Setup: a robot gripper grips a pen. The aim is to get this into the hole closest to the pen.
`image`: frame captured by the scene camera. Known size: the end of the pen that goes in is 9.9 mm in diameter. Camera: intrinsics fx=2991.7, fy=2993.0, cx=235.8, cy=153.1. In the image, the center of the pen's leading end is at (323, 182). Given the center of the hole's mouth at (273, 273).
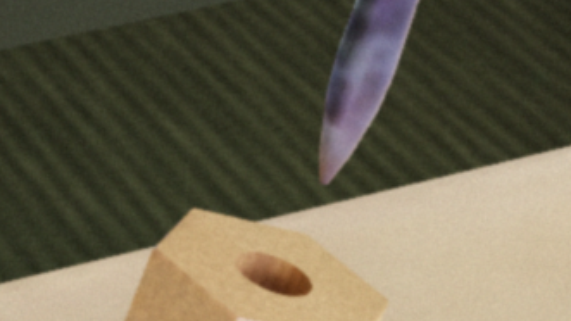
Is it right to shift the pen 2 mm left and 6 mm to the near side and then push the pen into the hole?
No. Swing the pen's tail end 3 degrees right and 7 degrees to the far side, pivoting on its leading end. Then make that move, and guide it straight in.
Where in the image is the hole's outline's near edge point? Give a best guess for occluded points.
(266, 290)
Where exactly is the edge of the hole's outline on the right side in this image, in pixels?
(312, 290)
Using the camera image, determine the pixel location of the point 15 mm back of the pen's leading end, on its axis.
(350, 105)
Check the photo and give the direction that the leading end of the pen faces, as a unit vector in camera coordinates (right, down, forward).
[-0.28, 0.83, 0.48]
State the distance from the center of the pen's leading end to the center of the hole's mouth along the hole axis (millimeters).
16
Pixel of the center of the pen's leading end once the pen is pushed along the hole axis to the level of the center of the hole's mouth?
(290, 264)
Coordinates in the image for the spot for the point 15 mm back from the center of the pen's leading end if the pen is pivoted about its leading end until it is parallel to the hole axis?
(356, 102)
